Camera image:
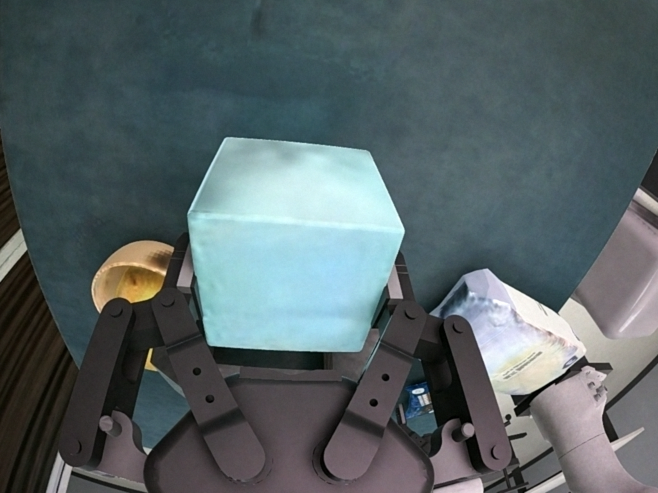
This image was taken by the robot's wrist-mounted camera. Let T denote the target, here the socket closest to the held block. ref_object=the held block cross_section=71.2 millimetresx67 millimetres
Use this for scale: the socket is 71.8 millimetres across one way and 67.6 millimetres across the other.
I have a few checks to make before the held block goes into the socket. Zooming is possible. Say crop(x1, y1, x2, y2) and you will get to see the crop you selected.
crop(150, 110, 490, 450)
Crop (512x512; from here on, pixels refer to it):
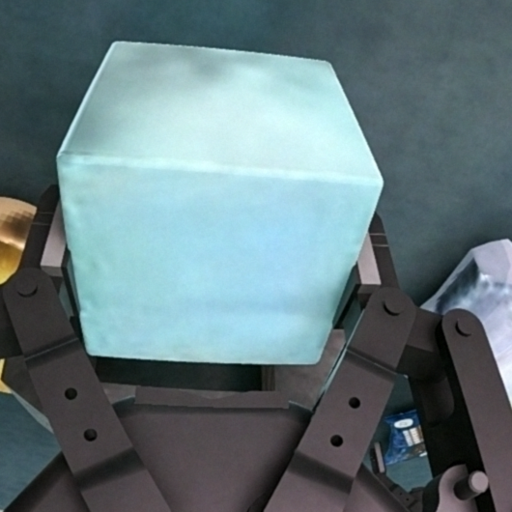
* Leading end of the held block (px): (203, 282)
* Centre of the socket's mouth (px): (180, 305)
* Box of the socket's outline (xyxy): [76, 228, 275, 392]
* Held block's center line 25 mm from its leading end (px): (208, 228)
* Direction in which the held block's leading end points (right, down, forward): [-0.15, 0.78, 0.61]
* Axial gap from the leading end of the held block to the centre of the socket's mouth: 23.7 mm
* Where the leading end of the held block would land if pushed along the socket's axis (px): (200, 314)
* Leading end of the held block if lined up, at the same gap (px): (181, 273)

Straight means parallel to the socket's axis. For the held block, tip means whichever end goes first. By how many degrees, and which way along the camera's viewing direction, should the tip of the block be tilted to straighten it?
12.0° away from the camera

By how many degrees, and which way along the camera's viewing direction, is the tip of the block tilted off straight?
12.0° toward the camera

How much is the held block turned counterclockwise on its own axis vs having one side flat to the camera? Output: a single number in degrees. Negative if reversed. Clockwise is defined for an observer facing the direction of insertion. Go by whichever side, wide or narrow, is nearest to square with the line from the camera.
3.0

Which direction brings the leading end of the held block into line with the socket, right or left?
Left

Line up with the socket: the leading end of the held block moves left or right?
Left

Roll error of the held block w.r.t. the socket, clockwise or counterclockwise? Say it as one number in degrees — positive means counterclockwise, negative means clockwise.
1.2

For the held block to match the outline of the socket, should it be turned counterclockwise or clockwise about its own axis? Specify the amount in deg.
Clockwise, 1.2°

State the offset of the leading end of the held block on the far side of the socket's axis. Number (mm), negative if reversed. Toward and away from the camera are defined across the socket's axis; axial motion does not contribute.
-3.0
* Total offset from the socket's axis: 8.5 mm
